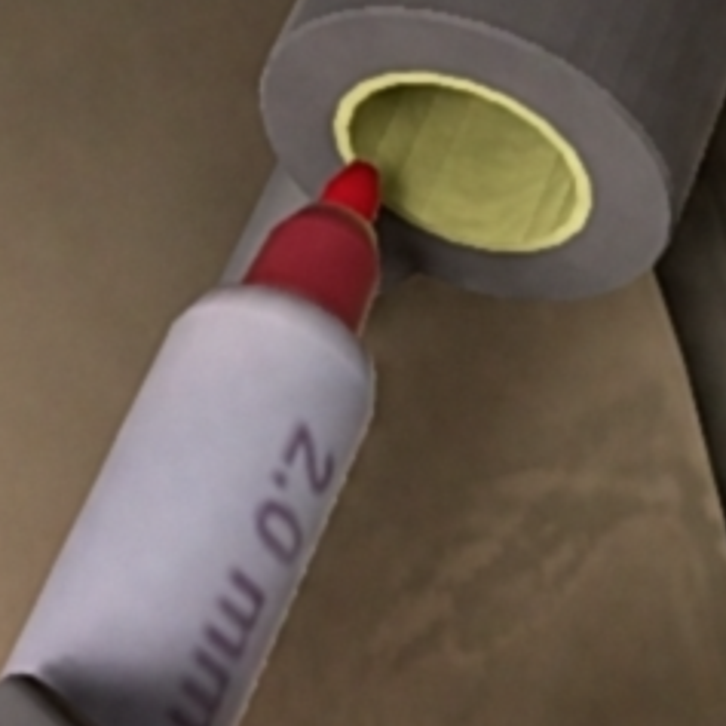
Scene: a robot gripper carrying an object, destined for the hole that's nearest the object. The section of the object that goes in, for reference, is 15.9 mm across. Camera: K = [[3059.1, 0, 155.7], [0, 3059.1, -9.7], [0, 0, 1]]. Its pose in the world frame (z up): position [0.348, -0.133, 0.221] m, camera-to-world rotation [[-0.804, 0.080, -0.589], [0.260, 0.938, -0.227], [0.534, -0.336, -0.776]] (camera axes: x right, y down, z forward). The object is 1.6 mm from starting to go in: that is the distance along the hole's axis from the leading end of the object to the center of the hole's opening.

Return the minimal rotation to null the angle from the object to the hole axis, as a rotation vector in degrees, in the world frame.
[1, -1, -1]
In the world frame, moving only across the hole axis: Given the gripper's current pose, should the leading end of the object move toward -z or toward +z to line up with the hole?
+z
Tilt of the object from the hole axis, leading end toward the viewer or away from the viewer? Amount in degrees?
Toward, 1°
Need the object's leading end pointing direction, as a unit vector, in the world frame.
[-0.70, -0.71, 0.02]
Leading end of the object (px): [366, 166]
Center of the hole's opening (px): [461, 164]
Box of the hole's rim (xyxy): [348, 82, 576, 242]
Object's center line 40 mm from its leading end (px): [163, 606]
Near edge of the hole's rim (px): [492, 99]
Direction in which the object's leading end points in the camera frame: [0.39, -0.73, 0.56]
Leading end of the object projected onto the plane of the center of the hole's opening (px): [373, 150]
